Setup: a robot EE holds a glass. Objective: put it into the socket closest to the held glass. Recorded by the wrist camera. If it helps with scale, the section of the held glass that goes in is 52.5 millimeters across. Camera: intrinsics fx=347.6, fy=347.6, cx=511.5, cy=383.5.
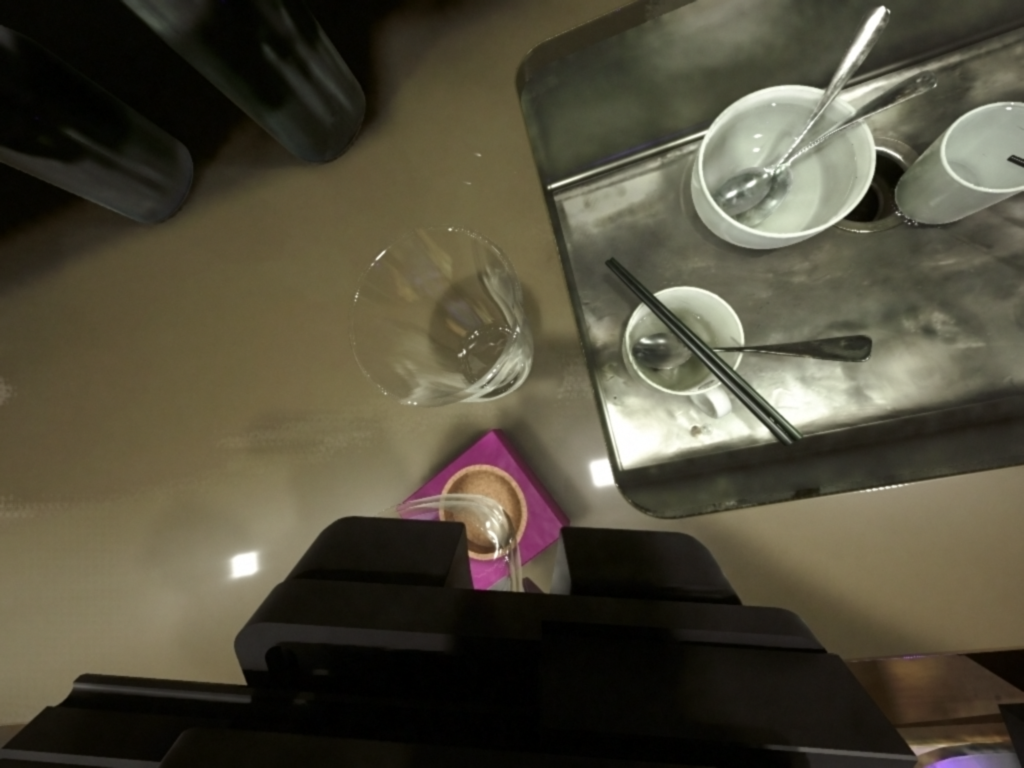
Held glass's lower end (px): (476, 532)
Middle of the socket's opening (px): (481, 511)
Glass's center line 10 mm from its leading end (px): (471, 539)
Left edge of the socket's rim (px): (443, 509)
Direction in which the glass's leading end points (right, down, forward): [0.16, 0.06, 0.98]
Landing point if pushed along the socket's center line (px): (490, 518)
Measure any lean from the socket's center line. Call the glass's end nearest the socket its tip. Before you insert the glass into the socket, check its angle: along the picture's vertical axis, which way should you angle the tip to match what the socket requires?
Down
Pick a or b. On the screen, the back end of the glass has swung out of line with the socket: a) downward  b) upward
a
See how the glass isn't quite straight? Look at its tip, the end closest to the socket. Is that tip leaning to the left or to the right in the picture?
Left
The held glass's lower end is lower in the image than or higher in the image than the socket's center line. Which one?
Lower
